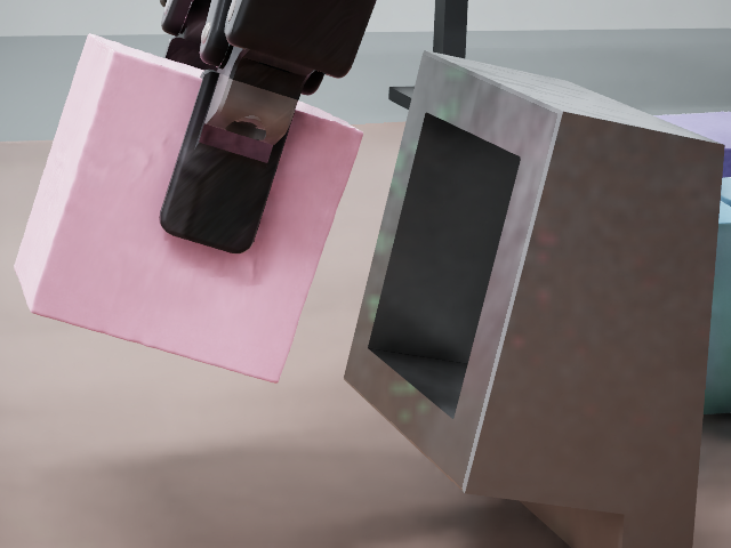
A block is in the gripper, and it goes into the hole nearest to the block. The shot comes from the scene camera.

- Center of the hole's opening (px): x=439, y=259
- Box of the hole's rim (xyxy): [367, 109, 521, 422]
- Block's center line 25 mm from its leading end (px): x=202, y=209
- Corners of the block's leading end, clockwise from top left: x=315, y=103, x=368, y=133, x=282, y=389, x=239, y=332
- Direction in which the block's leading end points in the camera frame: [0.92, 0.28, 0.27]
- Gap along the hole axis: 32 mm
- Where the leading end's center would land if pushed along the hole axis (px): x=420, y=260
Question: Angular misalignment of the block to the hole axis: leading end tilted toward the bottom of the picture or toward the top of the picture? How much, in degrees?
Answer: 7° down
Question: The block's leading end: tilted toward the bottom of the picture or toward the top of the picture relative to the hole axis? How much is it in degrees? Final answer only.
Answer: 7° down
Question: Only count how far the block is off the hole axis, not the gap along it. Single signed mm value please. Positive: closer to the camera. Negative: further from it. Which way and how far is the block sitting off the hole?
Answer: -12
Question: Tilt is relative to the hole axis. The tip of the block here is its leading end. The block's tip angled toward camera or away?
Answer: toward
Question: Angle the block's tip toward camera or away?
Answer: away
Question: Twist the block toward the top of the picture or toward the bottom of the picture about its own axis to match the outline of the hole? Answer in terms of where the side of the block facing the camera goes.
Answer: Down
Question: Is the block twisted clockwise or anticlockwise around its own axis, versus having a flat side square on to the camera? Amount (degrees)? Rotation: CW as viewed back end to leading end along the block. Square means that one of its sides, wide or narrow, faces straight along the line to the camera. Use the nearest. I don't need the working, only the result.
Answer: 6° clockwise
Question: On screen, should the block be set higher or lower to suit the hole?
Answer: higher
